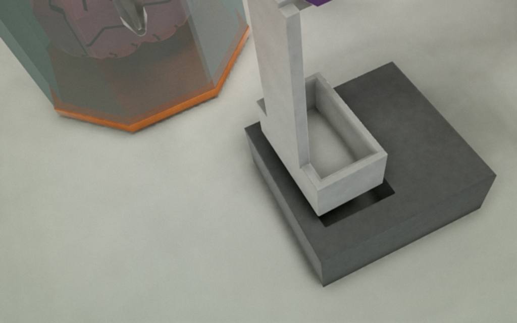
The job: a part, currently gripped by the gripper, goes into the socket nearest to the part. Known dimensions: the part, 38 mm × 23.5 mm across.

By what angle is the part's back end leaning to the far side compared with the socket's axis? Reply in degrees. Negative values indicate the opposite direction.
0
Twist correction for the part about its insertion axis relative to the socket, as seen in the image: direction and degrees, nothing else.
clockwise 2°
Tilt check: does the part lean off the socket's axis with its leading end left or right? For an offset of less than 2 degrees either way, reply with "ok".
ok
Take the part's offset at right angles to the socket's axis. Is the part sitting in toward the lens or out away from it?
in
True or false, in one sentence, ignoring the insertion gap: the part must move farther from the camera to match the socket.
True, it must move farther from the camera.
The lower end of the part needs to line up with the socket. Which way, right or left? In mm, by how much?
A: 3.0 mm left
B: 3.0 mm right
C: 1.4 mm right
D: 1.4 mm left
B
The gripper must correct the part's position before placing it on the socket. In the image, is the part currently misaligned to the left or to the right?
To the left
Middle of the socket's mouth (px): (328, 163)
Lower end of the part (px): (319, 155)
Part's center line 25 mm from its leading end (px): (317, 106)
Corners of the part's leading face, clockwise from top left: (261, 130), (319, 102), (383, 183), (318, 216)
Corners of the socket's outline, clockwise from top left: (269, 137), (333, 108), (395, 193), (323, 228)
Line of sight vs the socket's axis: 33 degrees
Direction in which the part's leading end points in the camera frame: [0.12, 0.54, 0.83]
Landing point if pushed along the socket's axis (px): (319, 166)
